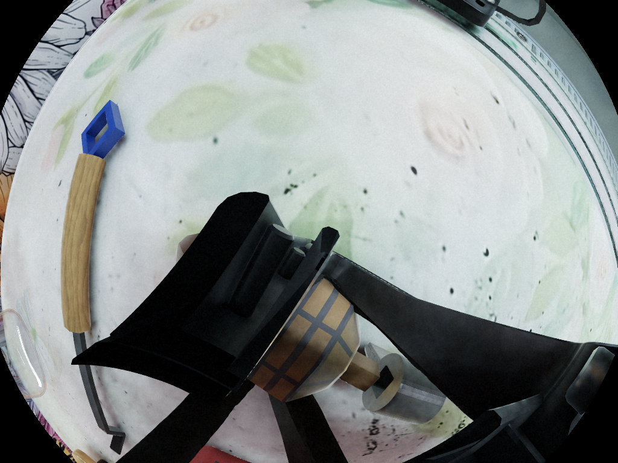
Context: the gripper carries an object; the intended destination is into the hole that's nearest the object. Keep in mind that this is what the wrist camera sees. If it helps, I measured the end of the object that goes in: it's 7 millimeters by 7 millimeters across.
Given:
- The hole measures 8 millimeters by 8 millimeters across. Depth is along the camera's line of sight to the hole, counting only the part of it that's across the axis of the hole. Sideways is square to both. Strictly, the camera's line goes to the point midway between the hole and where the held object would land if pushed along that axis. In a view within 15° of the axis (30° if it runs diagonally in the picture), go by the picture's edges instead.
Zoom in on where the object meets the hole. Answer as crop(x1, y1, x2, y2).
crop(280, 280, 420, 420)
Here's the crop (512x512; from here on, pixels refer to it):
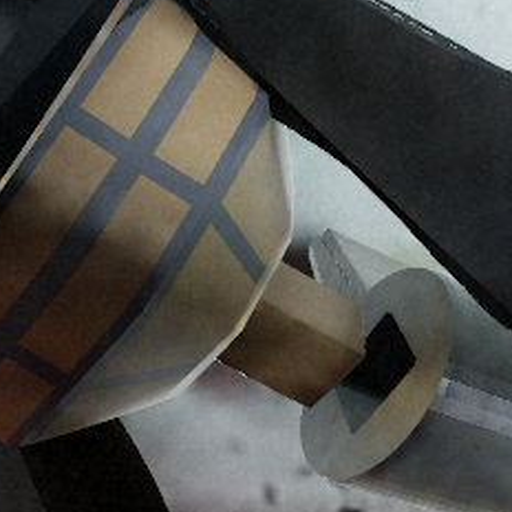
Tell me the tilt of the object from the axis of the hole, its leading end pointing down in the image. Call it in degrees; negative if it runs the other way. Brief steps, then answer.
Leading end at (338, 358)
20 mm back along its center line: (126, 236)
If it were straight, that would be at (119, 256)
The difference has a component of 21.5 px up in the image
At about 13.04 px/mm, that's 21.5 / 13.04 = 1.6 mm
Its tail end leans asin(1.6 / 20) = 5° that way, so its leading end points down in the image
Final answer: 5
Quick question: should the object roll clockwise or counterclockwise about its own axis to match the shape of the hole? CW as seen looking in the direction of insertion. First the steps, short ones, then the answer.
Across its leading end, its midline runs from (311, 384) to (366, 329)
Matched to the hole, that would run from (311, 388) to (365, 326)
So it's rolled about 9° clockwise
Final answer: Counterclockwise
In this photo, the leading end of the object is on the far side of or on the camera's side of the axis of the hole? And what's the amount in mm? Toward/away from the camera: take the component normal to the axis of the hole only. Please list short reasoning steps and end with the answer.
Leading end at (338, 358), hole at (371, 371)
Gap along the axis ≈ 2.0 mm
Pushed straight in, it lands at (358, 366)
Its miss has a component of 14.7 px away from the camera
Scale that way ≈ 6.29 px/mm
Offset = 14.7 / 6.29 = 2.3 mm
Final answer: Far side, 2.3 mm
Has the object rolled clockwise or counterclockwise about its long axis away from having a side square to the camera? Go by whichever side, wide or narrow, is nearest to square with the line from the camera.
Clockwise
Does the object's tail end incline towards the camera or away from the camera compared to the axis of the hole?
Away
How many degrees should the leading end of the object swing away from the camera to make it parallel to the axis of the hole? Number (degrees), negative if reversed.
6
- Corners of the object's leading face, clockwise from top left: (364, 305), (368, 356), (310, 411), (312, 359)
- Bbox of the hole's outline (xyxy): [331, 308, 417, 437]
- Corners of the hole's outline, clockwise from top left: (389, 308), (417, 361), (351, 437), (331, 379)
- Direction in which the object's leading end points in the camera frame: [0.83, 0.52, -0.19]
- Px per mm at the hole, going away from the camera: 6.5
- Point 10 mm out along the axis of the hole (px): (266, 327)
